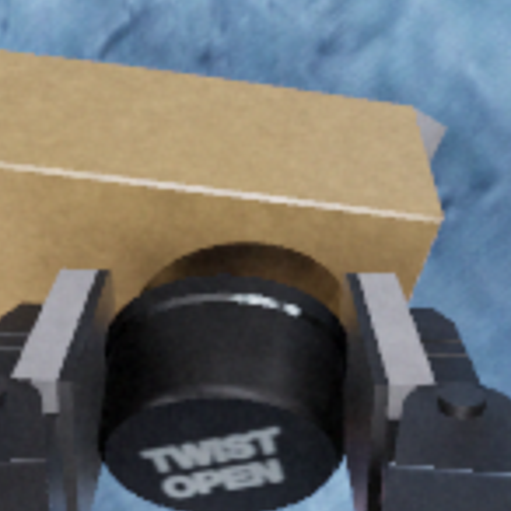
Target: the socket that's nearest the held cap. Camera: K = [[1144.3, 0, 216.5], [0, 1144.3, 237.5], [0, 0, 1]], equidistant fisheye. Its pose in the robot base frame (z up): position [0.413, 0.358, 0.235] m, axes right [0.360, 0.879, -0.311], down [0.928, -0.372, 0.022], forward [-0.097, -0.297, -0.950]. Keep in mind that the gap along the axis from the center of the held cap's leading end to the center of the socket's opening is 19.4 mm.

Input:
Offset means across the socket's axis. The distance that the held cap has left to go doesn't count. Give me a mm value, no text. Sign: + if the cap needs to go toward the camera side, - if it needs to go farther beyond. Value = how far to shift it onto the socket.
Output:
-14.4
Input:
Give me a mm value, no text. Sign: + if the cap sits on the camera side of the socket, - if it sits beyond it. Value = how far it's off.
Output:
14.4
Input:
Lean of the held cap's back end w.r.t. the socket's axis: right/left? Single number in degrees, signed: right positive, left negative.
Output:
-4
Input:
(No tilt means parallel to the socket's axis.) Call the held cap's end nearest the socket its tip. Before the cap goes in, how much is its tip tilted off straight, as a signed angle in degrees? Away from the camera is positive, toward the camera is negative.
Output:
-6°
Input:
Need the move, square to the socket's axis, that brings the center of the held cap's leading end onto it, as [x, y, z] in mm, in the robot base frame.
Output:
[10.0, -4.1, -9.8]
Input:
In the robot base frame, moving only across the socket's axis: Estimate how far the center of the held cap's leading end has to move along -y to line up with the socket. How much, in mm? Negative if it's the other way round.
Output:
4.1
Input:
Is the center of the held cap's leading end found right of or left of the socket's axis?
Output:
Left
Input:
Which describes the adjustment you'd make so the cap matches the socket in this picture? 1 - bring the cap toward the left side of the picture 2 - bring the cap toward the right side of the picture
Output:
2
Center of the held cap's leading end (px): (227, 353)
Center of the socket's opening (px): (241, 322)
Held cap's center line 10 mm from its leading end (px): (225, 416)
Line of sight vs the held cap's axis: 54°
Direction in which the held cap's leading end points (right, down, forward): [0.03, -0.74, 0.67]
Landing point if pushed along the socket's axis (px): (222, 255)
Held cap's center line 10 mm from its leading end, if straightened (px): (229, 411)
